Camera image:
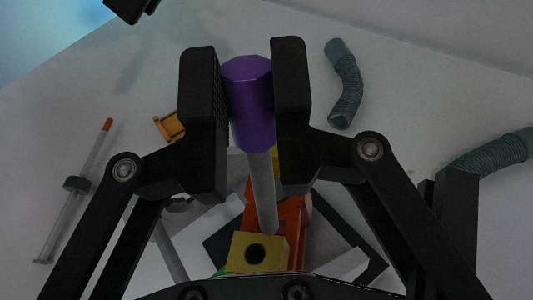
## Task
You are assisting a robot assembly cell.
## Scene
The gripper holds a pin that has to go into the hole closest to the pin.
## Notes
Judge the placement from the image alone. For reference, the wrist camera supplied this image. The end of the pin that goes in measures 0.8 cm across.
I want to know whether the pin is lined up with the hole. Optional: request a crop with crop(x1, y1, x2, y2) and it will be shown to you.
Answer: crop(210, 160, 330, 280)
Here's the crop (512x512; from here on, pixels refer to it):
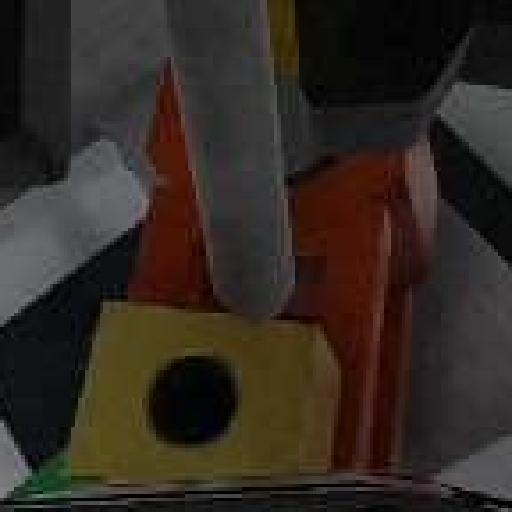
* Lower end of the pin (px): x=257, y=302
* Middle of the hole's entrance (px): x=192, y=399
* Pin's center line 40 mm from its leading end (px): x=216, y=26
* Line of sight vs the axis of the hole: 22°
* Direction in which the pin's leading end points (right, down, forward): [0.09, 0.72, 0.68]
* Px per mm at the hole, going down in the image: 10.0
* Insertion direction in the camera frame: [0.21, 0.57, 0.79]
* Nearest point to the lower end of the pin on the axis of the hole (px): x=175, y=379
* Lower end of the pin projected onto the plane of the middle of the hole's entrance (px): x=270, y=324
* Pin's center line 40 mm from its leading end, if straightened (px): x=150, y=111
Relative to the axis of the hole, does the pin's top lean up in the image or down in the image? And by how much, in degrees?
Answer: Up, 11°
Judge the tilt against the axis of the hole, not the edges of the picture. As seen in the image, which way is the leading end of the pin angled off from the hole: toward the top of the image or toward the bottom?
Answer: bottom
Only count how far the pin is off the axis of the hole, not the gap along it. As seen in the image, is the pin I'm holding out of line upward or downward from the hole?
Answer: upward
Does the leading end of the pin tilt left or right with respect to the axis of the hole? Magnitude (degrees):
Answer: Left, 7°
